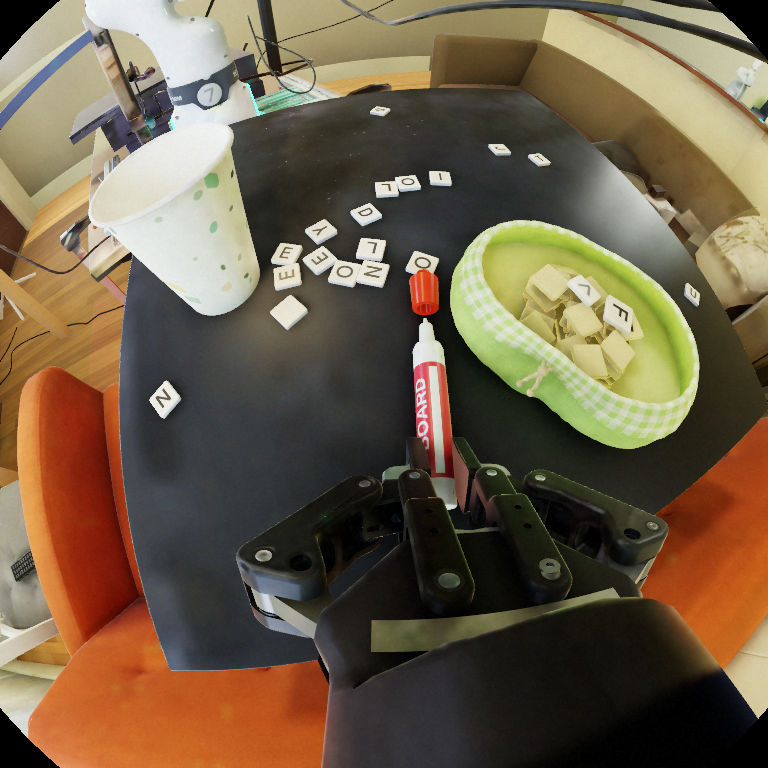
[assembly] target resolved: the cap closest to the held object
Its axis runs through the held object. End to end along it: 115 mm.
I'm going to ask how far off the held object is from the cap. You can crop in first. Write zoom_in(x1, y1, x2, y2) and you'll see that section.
zoom_in(370, 280, 470, 380)
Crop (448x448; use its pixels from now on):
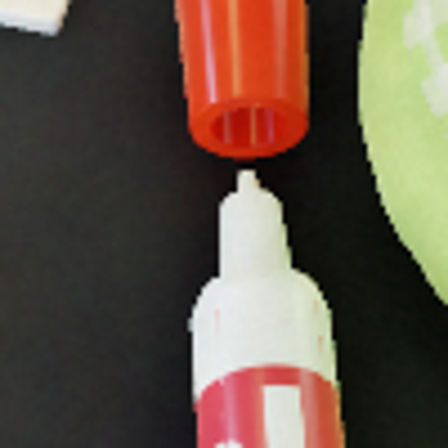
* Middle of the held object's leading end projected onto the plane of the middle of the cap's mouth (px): (245, 145)
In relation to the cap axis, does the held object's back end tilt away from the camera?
No
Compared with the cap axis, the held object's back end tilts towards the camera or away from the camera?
Towards
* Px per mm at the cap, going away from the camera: 3.9
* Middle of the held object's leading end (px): (247, 173)
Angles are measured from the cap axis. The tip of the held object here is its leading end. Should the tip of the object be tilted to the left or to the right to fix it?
The tip should be tilted to the right.
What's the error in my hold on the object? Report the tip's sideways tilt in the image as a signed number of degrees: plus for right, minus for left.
-2°
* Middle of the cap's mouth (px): (249, 128)
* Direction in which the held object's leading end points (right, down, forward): [0.00, -0.86, 0.51]
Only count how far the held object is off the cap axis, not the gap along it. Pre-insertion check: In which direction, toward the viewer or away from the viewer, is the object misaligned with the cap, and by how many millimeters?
Away from the viewer, 4.5 mm
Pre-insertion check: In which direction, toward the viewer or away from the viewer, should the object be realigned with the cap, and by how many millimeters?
Toward the viewer, 4.5 mm
